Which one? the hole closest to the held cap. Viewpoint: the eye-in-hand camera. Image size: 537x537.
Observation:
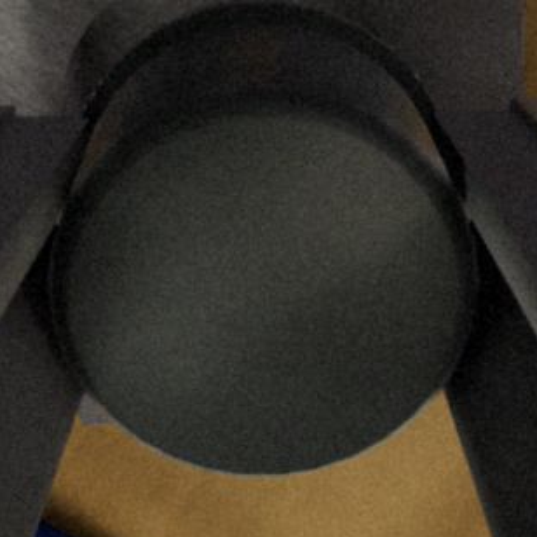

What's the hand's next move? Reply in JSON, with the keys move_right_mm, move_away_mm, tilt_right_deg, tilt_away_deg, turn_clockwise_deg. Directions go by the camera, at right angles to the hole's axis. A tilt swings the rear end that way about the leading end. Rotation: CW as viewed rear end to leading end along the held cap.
{"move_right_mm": -3.4, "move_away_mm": 2.2, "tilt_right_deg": -2, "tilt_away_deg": 10, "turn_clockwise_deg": 0}
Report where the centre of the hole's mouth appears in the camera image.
x=232, y=139
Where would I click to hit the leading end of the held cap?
x=259, y=197
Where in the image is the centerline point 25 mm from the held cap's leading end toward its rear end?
x=263, y=306
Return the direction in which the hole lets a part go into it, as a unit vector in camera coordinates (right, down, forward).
[0.04, -0.66, 0.75]
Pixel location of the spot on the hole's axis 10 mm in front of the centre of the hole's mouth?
x=227, y=184
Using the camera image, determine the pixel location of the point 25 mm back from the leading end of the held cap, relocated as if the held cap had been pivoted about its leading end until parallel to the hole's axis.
x=248, y=351
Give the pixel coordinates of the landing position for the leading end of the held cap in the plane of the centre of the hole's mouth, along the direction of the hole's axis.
x=265, y=124
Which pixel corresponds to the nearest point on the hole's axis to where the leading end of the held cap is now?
x=224, y=212
